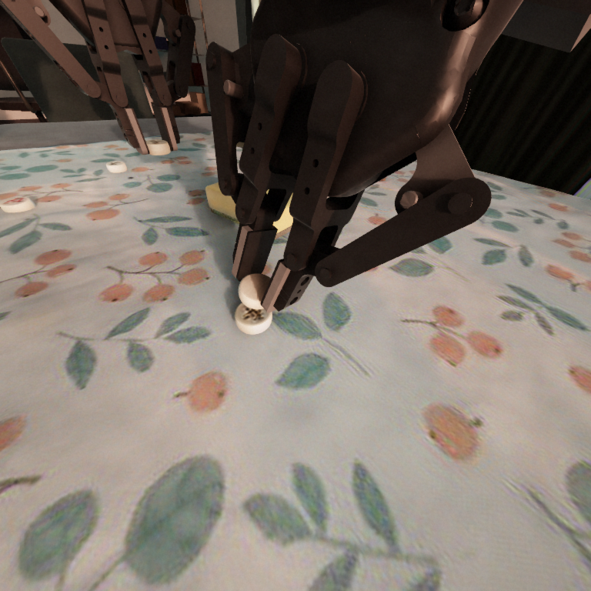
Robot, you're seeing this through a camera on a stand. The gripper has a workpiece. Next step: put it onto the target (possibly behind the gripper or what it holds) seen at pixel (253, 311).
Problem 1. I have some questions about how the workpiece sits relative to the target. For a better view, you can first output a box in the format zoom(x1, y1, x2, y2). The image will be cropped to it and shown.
zoom(210, 250, 310, 350)
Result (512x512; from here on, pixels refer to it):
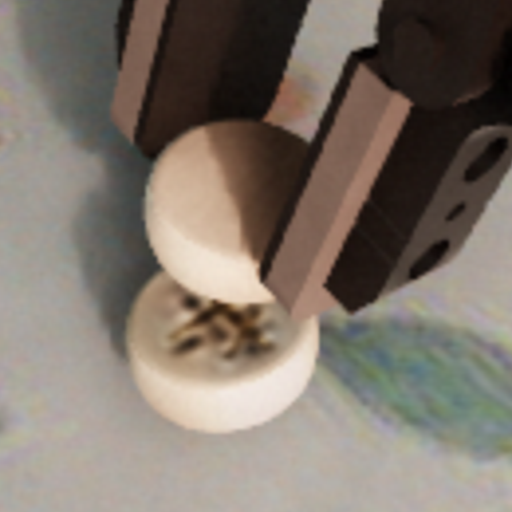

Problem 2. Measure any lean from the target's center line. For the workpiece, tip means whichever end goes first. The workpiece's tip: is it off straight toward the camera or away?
Away, by 7°.

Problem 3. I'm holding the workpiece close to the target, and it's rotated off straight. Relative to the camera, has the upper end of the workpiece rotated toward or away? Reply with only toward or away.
toward

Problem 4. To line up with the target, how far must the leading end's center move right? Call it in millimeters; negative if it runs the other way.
-3.8

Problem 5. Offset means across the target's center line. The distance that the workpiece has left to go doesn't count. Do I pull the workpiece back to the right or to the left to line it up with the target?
left

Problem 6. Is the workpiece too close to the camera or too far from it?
Too far

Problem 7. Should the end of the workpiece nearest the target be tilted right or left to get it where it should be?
right

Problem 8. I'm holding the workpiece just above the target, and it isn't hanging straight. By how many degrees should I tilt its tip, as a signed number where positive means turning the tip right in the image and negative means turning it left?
9°

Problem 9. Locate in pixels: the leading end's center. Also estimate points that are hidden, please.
[240, 232]

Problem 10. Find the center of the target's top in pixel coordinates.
[219, 313]

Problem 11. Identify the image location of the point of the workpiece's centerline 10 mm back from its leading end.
[248, 184]

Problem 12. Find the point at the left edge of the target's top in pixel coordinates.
[124, 325]

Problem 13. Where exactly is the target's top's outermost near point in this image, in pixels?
[228, 388]

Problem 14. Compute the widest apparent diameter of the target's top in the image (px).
189

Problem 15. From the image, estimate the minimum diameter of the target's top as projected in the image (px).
142

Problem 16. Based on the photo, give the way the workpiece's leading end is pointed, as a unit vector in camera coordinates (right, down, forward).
[-0.23, 0.61, 0.76]

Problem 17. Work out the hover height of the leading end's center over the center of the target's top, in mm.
4.0

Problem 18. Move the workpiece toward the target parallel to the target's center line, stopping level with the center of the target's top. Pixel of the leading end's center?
[242, 253]

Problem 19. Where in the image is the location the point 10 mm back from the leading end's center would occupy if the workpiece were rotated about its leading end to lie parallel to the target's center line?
[234, 178]

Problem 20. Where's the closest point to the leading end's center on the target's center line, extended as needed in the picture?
[217, 292]
